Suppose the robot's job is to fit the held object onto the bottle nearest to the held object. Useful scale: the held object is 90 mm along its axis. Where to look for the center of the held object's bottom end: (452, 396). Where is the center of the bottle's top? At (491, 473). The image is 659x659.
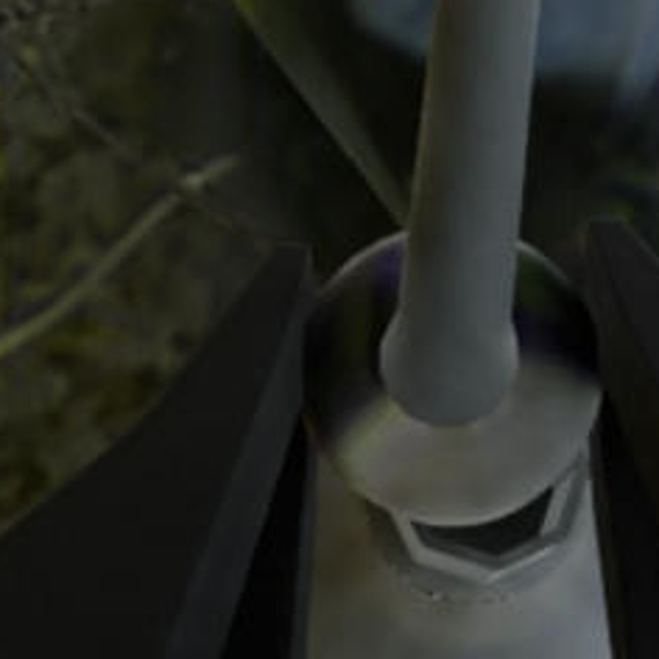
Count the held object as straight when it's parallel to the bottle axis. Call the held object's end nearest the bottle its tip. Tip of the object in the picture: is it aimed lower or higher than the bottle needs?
higher

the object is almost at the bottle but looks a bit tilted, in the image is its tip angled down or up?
its tip is angled up.

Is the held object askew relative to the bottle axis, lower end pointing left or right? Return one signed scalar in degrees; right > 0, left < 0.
5

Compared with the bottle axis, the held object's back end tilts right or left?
left

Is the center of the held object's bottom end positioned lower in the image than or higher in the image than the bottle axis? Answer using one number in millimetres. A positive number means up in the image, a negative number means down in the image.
6.3
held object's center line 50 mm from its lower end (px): (444, 298)

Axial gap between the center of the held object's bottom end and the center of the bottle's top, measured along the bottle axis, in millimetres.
Can't tell exactly when looking along the axis: about 0 to 14 mm. A look from the side would help.
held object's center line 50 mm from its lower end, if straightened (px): (519, 202)
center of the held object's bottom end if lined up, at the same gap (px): (499, 460)
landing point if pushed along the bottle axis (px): (446, 412)
